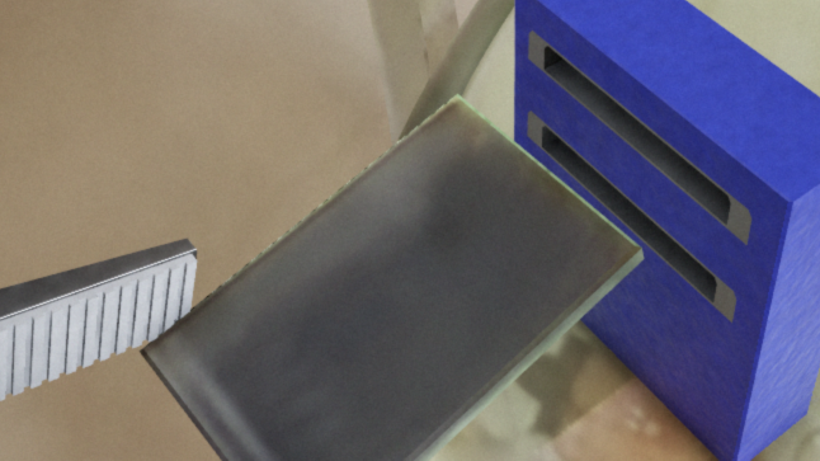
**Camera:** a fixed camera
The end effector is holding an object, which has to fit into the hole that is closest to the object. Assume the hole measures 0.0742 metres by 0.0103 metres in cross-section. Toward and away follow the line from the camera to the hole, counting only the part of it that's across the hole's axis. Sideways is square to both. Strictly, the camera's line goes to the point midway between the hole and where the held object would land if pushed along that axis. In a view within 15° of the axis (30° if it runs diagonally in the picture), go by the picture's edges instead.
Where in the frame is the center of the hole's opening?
(630, 129)

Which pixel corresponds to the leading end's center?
(545, 170)

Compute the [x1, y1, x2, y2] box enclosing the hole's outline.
[543, 43, 731, 225]

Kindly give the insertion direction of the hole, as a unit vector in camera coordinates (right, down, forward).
[0.78, -0.39, 0.48]

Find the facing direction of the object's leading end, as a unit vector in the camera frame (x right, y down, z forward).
[0.73, -0.58, 0.36]

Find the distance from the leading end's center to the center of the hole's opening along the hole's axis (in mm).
29.0 mm

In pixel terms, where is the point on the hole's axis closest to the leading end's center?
(547, 178)

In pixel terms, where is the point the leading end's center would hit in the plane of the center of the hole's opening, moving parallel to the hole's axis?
(628, 121)

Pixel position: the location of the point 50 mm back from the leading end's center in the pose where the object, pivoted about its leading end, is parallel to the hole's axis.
(383, 265)

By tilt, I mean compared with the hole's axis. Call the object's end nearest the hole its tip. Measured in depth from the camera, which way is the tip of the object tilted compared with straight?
Toward the camera

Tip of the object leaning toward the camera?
Yes

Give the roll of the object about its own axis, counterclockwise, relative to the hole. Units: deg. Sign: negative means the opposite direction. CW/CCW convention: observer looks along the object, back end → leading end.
-1

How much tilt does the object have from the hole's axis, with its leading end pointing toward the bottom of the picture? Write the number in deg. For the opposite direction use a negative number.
-10

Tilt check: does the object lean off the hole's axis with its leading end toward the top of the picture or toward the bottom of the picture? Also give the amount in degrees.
up, 10 degrees

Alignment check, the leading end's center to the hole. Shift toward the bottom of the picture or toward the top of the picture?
down

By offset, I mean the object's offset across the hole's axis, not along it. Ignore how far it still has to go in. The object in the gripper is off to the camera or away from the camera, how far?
To the camera, 1.2 mm.

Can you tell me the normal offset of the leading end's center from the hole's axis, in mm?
2.4 mm
